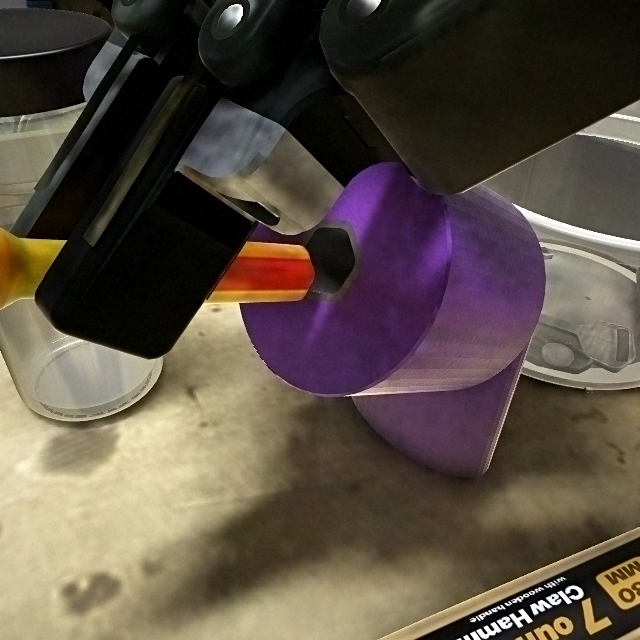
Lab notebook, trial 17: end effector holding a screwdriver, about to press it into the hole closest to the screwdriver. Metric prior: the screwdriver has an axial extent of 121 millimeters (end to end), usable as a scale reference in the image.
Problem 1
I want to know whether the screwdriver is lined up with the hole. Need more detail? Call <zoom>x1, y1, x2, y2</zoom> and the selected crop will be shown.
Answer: <zoom>180, 140, 390, 350</zoom>
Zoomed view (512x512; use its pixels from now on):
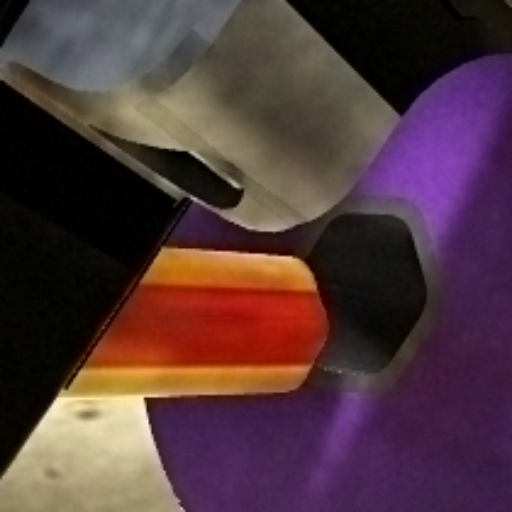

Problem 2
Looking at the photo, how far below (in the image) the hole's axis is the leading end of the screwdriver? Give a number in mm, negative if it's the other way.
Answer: 3.6

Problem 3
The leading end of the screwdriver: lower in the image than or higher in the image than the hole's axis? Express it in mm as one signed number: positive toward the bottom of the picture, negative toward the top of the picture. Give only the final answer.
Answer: 3.6

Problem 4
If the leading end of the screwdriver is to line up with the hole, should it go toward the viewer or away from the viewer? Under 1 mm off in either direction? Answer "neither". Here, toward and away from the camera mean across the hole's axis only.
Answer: toward

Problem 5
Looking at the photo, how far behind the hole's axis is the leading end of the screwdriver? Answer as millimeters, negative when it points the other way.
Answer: 4.1

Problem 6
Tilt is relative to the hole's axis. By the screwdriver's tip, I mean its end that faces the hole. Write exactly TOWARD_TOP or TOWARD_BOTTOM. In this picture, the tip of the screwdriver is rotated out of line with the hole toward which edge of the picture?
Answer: TOWARD_TOP

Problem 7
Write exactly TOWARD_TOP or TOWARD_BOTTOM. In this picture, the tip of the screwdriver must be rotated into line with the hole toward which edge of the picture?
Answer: TOWARD_BOTTOM
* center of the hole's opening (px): [357, 293]
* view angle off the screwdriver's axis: 45 deg
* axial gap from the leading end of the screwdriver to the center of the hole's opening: 3.5 mm
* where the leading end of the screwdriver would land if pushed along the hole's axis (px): [311, 328]
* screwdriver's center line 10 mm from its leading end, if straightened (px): [196, 306]
